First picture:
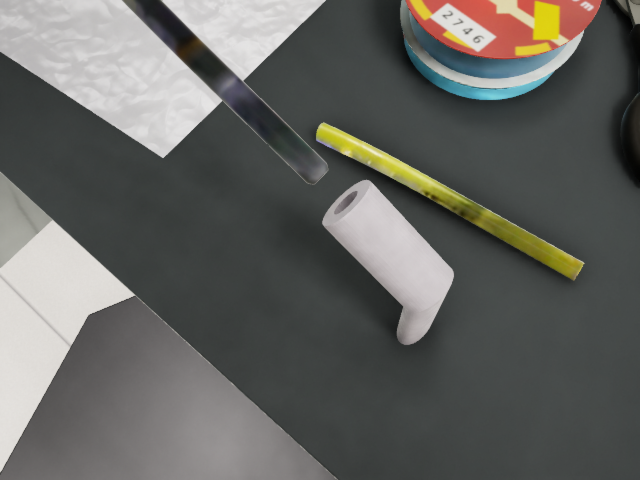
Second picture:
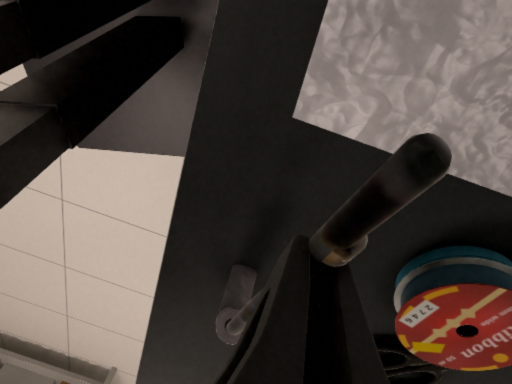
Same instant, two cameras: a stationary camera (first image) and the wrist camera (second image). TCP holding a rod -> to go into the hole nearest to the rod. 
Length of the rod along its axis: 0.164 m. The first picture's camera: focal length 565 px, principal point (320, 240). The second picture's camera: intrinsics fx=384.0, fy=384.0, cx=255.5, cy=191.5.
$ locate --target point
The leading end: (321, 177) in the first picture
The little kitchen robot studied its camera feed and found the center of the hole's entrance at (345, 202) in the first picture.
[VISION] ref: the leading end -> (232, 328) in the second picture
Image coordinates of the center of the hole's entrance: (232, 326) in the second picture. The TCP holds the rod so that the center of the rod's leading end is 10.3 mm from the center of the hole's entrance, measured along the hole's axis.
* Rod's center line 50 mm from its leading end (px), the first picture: (190, 49)
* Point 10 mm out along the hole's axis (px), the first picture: (321, 177)
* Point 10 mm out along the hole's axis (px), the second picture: (233, 327)
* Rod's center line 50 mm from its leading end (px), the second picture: (255, 308)
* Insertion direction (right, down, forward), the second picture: [-0.10, 0.26, 0.96]
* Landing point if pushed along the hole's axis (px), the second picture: (232, 327)
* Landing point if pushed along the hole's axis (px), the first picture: (346, 203)
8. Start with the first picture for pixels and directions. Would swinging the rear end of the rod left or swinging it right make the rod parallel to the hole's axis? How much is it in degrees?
Right, 2 deg
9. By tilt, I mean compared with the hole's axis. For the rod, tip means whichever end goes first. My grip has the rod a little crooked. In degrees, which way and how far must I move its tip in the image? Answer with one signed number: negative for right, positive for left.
2°
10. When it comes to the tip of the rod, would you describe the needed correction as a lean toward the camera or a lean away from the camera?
Away
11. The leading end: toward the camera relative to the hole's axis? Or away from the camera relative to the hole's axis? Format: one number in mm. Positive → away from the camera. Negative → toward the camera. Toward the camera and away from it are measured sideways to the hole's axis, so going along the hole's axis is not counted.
-0.7
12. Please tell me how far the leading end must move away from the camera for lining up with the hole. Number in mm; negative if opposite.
0.7
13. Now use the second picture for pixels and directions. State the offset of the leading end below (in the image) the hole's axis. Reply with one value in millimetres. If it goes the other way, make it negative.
0.5
